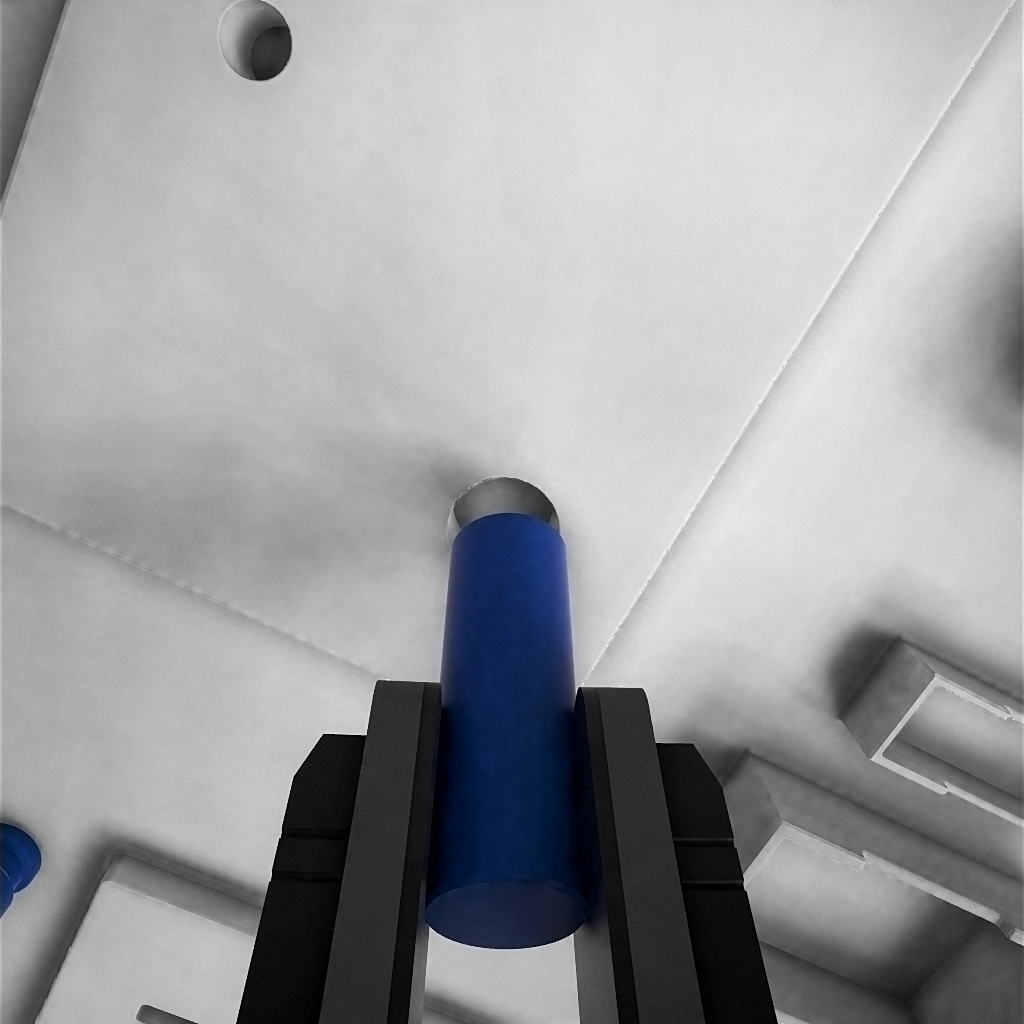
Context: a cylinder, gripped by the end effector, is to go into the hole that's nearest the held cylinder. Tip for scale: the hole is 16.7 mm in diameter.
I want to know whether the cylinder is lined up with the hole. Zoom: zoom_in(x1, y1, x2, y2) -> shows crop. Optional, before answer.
zoom_in(230, 370, 810, 950)
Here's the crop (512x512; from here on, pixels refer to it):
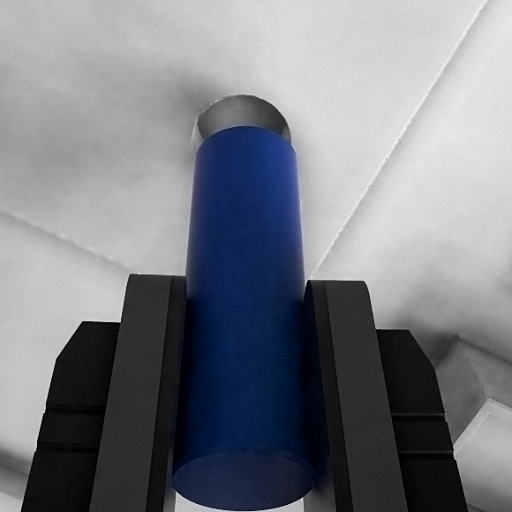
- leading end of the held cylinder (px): (246, 161)
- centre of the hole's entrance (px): (241, 142)
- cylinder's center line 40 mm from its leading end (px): (243, 402)
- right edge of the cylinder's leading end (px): (297, 161)
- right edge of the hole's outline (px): (290, 141)
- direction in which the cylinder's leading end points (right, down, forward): [0.01, -0.67, 0.75]
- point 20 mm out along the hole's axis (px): (241, 188)
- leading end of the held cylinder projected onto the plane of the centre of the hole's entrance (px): (245, 138)
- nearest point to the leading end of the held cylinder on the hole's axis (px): (241, 165)
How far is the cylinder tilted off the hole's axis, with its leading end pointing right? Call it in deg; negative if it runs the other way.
+1.2
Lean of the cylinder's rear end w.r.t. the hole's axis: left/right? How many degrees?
left, 1.2°
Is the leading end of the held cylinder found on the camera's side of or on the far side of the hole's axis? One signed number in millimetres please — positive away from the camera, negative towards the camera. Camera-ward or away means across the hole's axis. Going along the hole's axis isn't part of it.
-1
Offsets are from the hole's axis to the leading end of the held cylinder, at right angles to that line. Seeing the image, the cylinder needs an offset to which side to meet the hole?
The left
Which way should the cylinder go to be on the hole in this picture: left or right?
left
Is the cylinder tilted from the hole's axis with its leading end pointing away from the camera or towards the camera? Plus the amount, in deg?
towards, 23.3°
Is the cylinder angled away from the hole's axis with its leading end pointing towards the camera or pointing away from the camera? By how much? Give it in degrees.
towards, 23.3°
